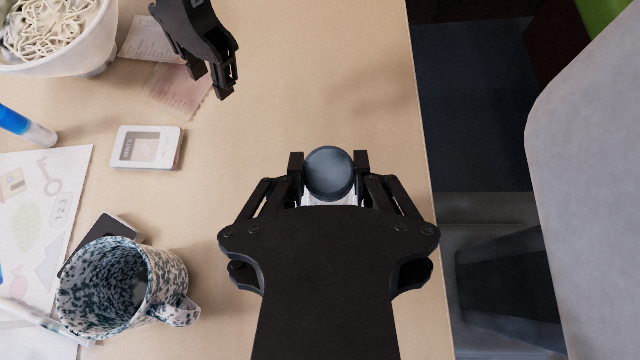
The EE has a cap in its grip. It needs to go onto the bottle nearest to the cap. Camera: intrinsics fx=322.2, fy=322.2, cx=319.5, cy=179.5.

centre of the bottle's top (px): [328, 192]
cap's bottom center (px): [329, 177]
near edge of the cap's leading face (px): [332, 202]
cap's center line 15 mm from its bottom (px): [328, 171]
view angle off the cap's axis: 13 degrees
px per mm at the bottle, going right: 1.6
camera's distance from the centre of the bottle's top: 20.0 cm
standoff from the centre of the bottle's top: 6.2 mm
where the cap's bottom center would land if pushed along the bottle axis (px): [329, 180]
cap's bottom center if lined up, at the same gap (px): [327, 189]
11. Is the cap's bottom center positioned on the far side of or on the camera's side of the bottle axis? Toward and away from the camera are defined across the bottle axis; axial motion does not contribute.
far side
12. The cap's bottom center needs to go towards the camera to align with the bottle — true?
yes
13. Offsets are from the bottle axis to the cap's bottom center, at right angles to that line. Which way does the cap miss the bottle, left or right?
right
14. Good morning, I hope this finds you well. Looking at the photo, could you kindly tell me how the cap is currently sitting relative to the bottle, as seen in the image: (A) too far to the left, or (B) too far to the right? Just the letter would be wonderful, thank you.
B
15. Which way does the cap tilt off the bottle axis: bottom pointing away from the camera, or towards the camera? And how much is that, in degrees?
away, 6 degrees
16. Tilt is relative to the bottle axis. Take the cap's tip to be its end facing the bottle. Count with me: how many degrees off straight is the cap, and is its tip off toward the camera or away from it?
6 degrees, away from the camera.
